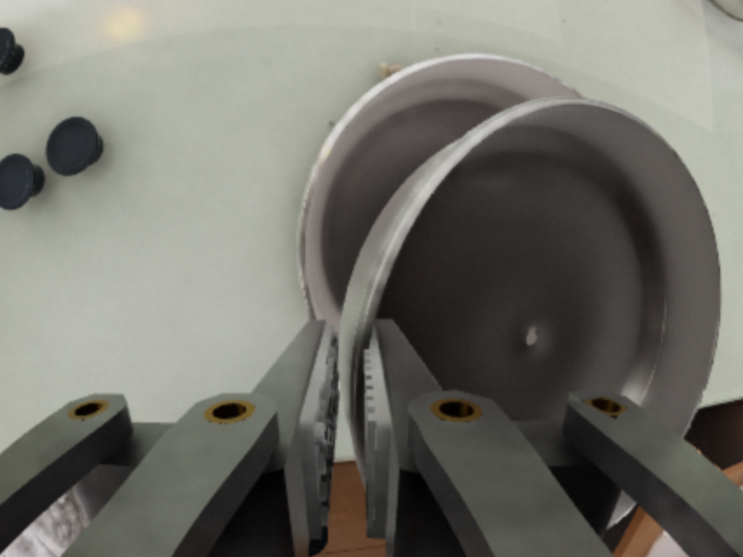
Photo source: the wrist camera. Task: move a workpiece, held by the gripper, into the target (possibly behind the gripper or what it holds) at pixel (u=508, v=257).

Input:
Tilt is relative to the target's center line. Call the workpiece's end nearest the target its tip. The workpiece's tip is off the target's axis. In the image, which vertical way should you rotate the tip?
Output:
Up

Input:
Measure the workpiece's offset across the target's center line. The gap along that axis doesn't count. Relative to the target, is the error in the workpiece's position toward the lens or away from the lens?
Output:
Away from the lens

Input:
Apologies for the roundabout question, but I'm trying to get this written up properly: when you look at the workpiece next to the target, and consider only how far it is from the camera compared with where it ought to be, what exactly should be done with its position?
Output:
Move it closer to the camera

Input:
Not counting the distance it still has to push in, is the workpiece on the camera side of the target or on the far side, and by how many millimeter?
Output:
On the far side, 14.4 mm.

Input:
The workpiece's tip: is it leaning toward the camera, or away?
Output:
toward

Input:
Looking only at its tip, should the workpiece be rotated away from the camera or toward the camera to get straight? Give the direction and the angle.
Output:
Away from the camera, 3°

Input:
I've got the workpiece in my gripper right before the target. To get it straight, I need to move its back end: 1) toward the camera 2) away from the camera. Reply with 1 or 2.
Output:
1

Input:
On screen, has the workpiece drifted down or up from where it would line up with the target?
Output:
Down

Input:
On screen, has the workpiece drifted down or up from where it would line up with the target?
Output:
Down

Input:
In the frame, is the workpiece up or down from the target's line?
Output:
It's down from the line in the frame.
